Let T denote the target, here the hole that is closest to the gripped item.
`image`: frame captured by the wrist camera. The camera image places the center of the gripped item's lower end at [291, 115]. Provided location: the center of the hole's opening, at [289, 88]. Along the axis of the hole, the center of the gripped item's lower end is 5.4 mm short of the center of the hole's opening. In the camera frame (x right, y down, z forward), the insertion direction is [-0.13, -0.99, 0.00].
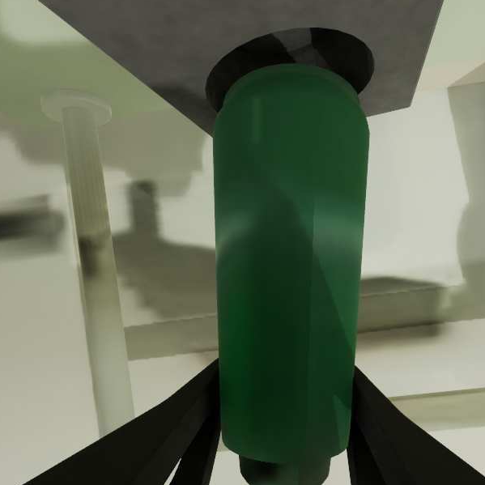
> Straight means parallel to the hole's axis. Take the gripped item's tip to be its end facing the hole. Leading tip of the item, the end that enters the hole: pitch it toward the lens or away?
Toward the lens
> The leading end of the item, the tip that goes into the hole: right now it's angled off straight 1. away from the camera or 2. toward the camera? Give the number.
1
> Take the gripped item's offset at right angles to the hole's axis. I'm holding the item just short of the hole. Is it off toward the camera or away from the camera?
It's off away from the camera.
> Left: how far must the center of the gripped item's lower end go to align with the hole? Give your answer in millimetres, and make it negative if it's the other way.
-0.5
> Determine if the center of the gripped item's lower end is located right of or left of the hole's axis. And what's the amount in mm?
Left, 0.5 mm
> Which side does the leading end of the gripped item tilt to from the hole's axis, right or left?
Right
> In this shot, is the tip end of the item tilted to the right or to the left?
It's tilted to the right.
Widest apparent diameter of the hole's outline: 172 px
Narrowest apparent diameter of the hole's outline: 94 px
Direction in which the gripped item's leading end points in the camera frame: [0.02, -0.99, 0.16]
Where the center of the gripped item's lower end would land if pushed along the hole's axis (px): [289, 100]
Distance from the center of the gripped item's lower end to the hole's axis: 7.7 mm
